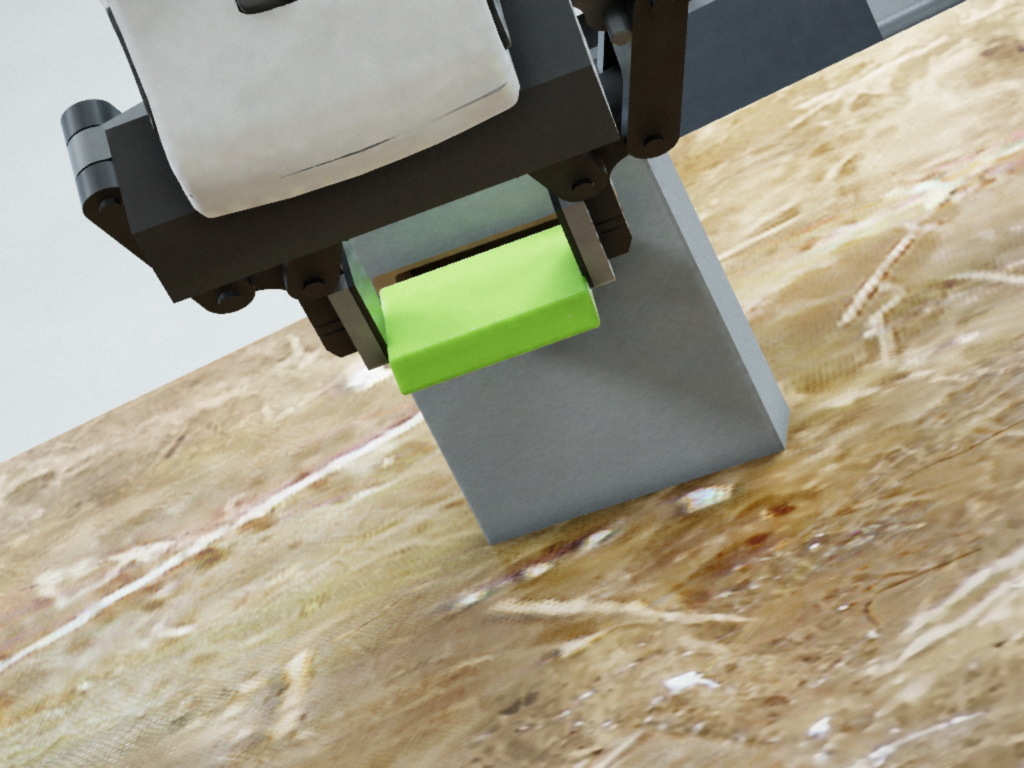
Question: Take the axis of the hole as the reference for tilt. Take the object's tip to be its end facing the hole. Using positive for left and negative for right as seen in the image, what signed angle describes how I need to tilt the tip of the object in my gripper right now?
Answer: -9°
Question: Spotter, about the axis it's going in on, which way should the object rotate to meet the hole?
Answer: Counterclockwise
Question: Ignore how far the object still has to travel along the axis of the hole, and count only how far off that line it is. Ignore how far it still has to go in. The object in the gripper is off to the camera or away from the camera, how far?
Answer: To the camera, 2.7 mm.
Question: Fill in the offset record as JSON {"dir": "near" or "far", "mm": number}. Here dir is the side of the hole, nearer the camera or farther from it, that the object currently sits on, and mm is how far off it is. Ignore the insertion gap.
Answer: {"dir": "near", "mm": 2.7}
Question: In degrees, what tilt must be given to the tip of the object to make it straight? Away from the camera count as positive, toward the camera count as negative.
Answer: -11°
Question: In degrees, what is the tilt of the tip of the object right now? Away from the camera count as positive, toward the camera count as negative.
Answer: +11°
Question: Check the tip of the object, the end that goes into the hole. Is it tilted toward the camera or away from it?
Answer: Away from it
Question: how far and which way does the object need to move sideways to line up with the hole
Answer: 3.4 mm right
